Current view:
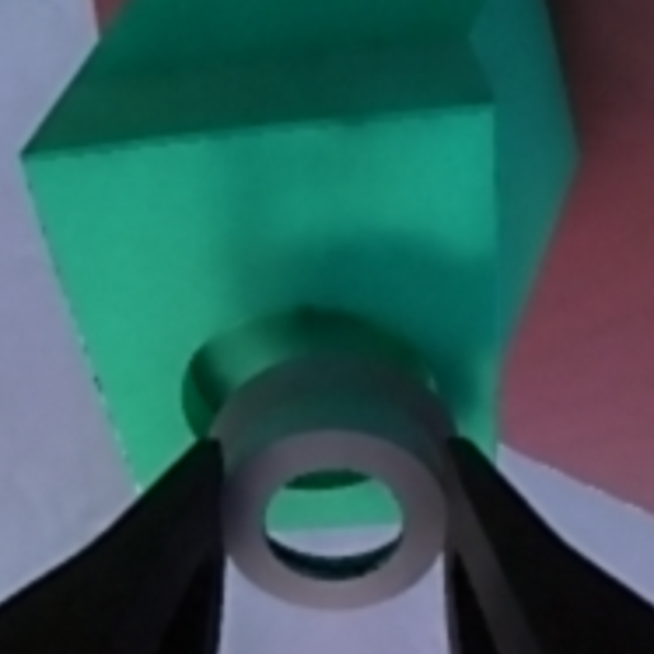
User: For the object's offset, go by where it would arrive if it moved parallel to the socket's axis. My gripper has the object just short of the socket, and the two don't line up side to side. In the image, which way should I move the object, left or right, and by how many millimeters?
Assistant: Left, 4.1 mm
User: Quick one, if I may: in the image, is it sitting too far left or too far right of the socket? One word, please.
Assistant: right
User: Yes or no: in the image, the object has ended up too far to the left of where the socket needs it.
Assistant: No
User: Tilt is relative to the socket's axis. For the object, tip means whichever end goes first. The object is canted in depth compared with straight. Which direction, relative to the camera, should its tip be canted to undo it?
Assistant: Toward the camera
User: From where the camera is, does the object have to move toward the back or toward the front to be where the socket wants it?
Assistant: front
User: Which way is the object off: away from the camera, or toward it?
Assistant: away
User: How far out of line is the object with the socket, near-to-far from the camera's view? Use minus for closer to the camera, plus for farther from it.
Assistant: +4.6 mm
